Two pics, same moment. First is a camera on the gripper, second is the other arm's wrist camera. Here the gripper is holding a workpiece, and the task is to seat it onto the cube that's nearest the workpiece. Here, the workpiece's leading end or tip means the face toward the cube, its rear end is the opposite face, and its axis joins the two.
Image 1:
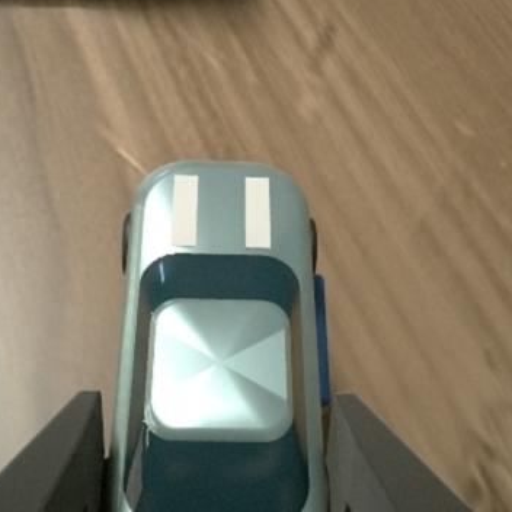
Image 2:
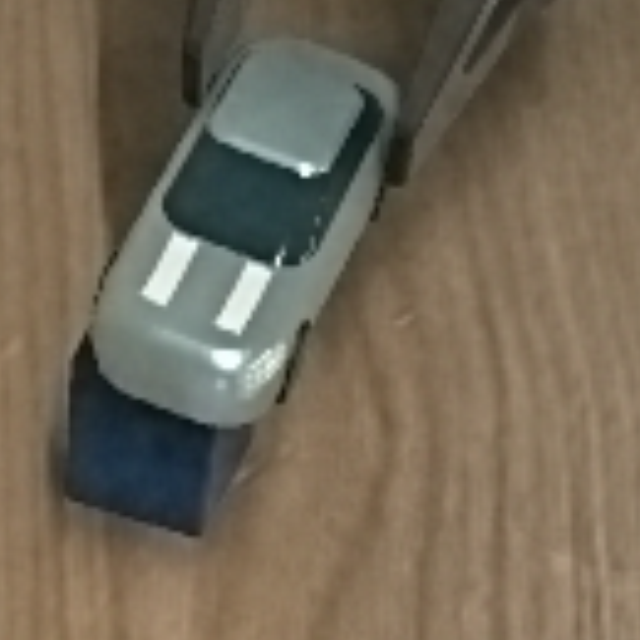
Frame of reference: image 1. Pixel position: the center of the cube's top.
(257, 329)
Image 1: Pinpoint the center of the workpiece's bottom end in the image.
(216, 375)
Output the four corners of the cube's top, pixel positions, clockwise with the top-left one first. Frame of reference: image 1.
(186, 259), (325, 270), (334, 405), (180, 396)
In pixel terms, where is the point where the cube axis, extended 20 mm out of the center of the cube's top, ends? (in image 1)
(279, 272)
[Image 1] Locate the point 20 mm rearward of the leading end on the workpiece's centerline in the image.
(220, 319)
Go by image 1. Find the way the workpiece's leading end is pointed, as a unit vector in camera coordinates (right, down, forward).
[-0.06, 0.58, 0.82]
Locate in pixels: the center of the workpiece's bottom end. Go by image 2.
(241, 270)
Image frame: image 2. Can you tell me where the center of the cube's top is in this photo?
(172, 324)
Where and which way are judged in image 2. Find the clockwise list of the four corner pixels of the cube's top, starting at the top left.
(126, 250), (276, 291), (218, 401), (66, 358)
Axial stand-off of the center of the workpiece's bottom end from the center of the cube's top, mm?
3.5 mm
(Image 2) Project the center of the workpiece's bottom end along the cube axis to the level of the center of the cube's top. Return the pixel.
(239, 293)
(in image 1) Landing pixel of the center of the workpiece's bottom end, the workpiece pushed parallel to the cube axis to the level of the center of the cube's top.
(214, 384)
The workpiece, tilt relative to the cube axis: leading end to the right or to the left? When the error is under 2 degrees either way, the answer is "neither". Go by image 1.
right
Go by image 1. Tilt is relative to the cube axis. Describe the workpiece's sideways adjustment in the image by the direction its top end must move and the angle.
Right, 6°
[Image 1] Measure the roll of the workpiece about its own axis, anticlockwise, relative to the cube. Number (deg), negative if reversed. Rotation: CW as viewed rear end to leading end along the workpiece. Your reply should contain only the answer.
0
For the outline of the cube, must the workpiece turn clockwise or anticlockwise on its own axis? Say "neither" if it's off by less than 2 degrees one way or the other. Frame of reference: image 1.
neither
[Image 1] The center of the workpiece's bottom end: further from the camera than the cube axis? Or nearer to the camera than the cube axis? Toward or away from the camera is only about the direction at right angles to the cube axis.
nearer
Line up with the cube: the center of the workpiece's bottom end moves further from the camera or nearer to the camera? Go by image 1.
further
